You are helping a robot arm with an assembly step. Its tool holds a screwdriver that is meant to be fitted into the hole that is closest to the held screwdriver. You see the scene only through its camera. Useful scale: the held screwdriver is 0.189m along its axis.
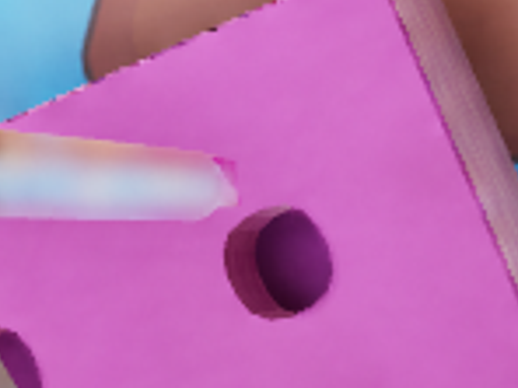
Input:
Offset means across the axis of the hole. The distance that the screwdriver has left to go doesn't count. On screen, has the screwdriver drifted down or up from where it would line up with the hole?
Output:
Up

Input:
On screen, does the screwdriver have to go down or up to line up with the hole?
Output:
Down

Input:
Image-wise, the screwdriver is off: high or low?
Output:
High

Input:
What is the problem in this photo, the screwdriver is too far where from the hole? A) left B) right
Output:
B

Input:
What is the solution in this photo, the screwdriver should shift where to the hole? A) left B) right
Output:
A

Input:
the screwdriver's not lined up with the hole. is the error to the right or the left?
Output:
to the right
